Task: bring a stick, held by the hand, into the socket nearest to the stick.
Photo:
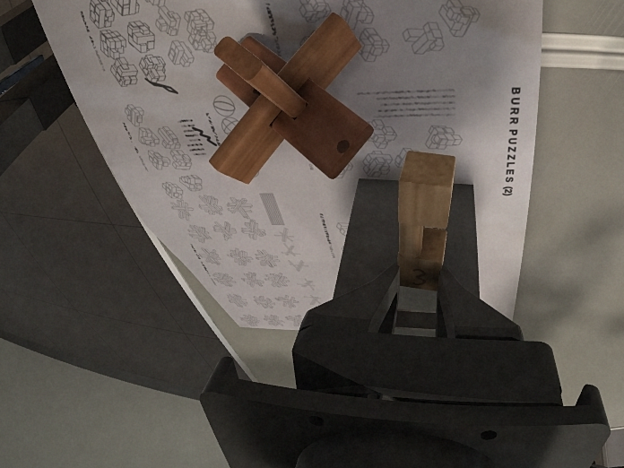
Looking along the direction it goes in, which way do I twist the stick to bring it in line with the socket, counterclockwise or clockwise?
Twist it 6° counterclockwise.
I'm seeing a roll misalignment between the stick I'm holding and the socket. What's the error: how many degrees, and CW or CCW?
6° CW
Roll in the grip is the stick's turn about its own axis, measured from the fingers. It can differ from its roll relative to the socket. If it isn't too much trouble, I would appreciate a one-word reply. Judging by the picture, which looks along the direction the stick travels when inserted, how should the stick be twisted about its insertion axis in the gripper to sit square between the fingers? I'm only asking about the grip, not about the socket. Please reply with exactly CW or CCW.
CCW
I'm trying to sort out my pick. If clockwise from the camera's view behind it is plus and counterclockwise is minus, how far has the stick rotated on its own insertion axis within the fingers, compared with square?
5°
